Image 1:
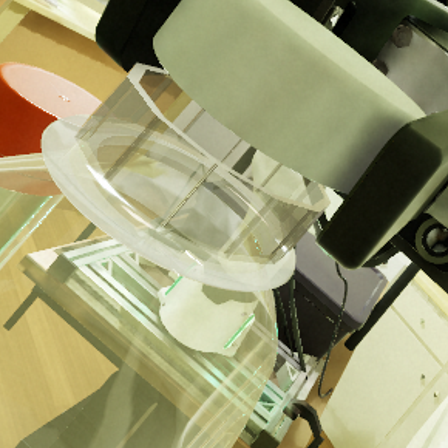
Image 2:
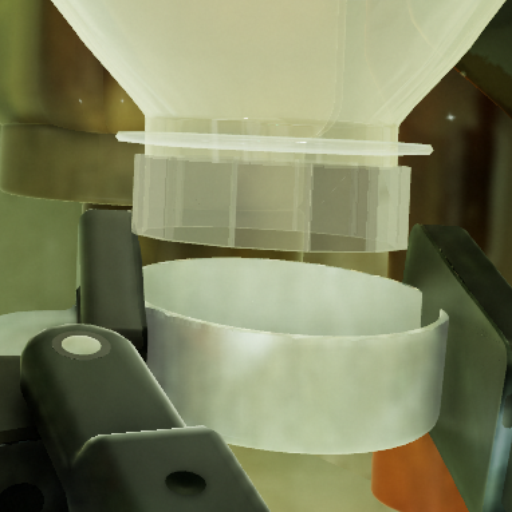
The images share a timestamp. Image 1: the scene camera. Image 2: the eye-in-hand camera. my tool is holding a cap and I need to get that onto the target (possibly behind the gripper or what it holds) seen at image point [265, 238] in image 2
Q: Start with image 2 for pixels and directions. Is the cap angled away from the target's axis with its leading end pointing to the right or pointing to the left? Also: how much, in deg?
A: 1.4 degrees right

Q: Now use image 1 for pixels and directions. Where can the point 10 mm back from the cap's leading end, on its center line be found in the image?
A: (321, 65)

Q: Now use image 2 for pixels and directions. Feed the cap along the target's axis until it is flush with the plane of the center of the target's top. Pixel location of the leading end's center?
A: (283, 240)

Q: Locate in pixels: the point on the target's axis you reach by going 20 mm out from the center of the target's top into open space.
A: (258, 393)

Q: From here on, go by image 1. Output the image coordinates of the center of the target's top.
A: (241, 137)

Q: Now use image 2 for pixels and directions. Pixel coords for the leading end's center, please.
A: (281, 292)

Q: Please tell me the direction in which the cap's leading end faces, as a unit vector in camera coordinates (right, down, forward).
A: [0.04, -0.99, -0.11]

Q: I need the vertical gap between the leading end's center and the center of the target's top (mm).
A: 6.6

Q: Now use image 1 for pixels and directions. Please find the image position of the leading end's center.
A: (283, 114)

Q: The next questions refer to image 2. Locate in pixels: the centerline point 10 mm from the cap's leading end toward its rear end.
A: (275, 369)

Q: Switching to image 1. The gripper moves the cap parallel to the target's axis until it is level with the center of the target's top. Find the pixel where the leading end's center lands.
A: (255, 146)

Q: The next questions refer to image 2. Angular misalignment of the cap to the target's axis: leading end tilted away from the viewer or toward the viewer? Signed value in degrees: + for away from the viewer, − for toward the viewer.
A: -6.5

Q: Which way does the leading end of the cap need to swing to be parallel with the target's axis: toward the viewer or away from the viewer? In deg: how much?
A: 6.5 degrees away
